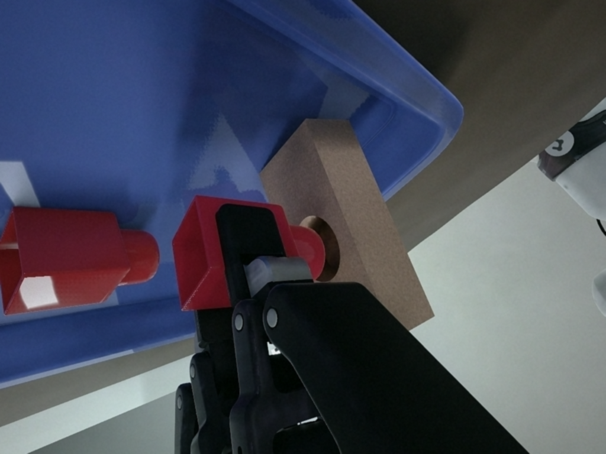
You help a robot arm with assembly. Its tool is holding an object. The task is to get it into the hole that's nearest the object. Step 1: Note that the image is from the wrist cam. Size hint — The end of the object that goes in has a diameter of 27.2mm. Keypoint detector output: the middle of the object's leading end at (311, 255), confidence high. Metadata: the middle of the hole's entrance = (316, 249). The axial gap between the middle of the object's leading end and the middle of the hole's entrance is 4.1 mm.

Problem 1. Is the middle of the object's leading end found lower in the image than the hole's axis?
Yes
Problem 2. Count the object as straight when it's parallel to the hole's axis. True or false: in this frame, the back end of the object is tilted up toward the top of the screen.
True
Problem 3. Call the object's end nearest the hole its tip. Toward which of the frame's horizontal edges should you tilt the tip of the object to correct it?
Toward the top edge
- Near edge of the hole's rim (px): (338, 243)
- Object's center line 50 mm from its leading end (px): (206, 254)
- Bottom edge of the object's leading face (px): (313, 281)
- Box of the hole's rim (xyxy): [296, 215, 339, 282]
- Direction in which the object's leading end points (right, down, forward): [0.80, 0.06, 0.60]
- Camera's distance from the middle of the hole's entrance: 16.2 cm
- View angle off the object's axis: 52°
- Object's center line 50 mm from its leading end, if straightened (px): (208, 284)
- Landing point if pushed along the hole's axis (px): (317, 253)
